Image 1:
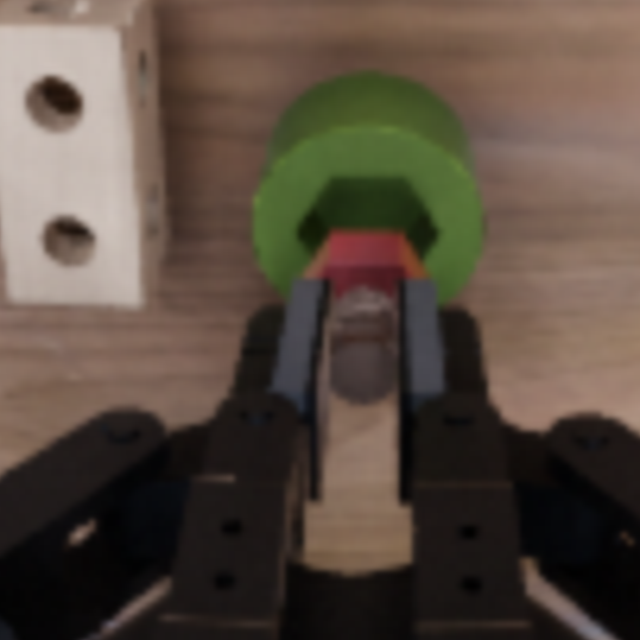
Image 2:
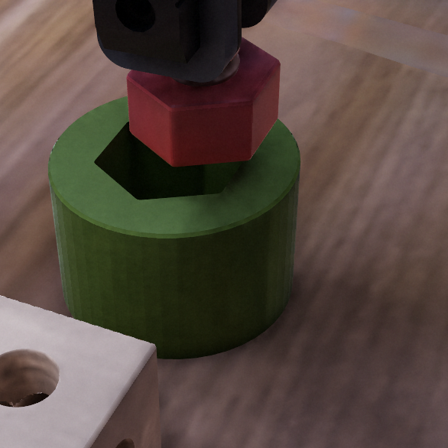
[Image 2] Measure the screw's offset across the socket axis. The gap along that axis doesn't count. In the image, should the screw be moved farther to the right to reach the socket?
No
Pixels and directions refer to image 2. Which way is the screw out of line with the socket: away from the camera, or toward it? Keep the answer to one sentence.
It is out of line toward the camera.
